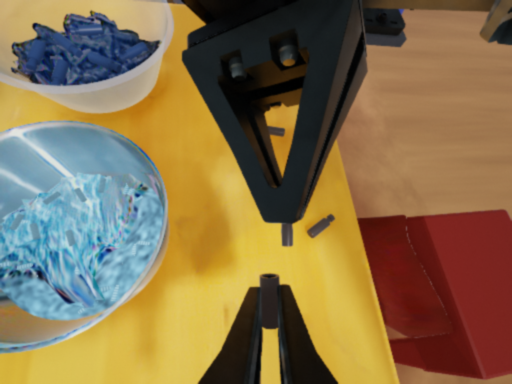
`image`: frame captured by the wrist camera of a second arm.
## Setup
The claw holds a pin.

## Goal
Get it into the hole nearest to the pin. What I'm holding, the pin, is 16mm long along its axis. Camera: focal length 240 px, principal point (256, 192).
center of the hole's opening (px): (269, 275)
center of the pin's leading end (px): (287, 245)
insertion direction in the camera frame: [0.02, 0.99, -0.10]
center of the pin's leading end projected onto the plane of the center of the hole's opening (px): (288, 275)
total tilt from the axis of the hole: 0°
